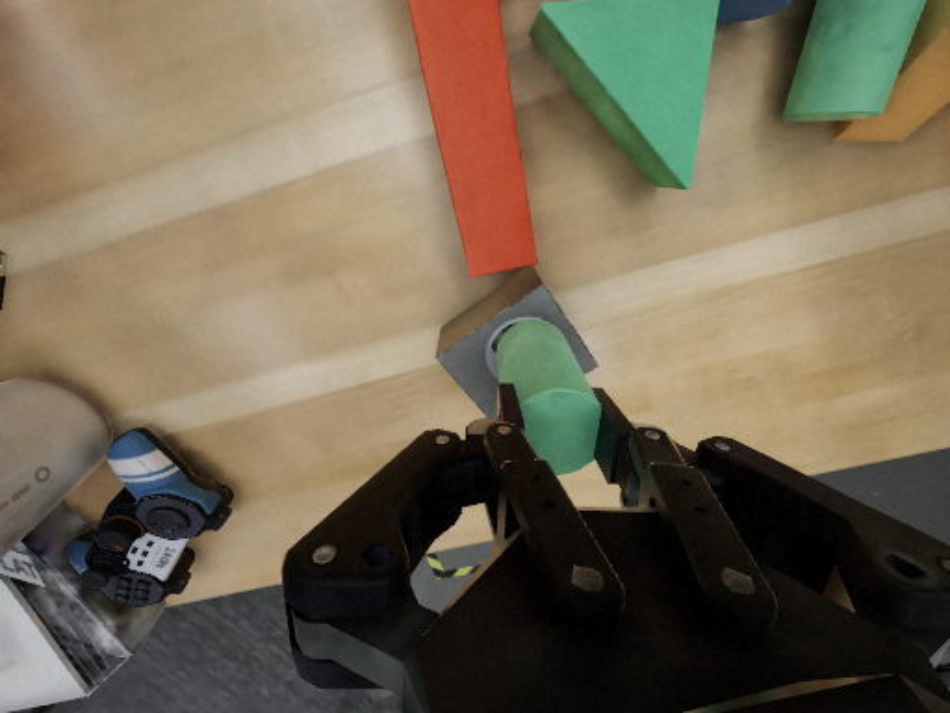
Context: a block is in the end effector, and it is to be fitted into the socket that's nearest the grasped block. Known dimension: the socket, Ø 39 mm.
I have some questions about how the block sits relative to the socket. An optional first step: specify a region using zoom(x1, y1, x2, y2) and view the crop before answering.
zoom(430, 280, 670, 520)
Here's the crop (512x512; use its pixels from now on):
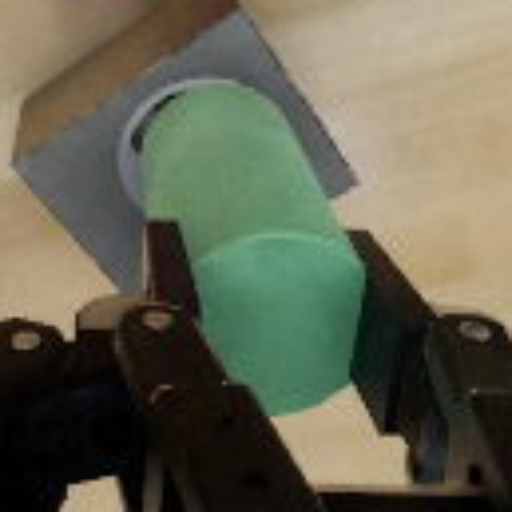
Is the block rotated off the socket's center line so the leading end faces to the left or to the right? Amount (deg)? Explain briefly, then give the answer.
Leading end at (216, 153)
50 mm back along its center line: (247, 258)
If it were straight, that would be at (249, 258)
The difference has a component of 1.6 px to the left
At about 5.06 px/mm, that's 1.6 / 5.06 = 0.3 mm
Its rear end leans asin(0.3 / 50) = 0° that way
Answer: 0 degrees
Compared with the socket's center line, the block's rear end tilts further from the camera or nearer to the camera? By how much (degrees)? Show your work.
If it were straight, the block would be seen about 26° from end-on
It's seen about 26° from end-on
Its rear end leans 26 - 26 = 0°
Answer: 0 degrees
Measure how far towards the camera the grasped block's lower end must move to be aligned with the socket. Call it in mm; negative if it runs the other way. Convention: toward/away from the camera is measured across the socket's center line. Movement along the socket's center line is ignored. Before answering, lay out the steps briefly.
Leading end at (216, 153), socket at (202, 157)
Gap along the axis ≈ 3.5 mm
Pushed straight in, it lands at (214, 147)
Its miss has a component of 6.5 px nearer to the camera
Scale that way ≈ 3.51 px/mm
Offset = 6.5 / 3.51 = 1.9 mm
Answer: -1.9
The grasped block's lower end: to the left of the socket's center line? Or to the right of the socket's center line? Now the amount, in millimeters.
3.6 mm right
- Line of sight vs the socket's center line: 26 degrees
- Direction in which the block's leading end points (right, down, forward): [0.00, -0.43, 0.90]
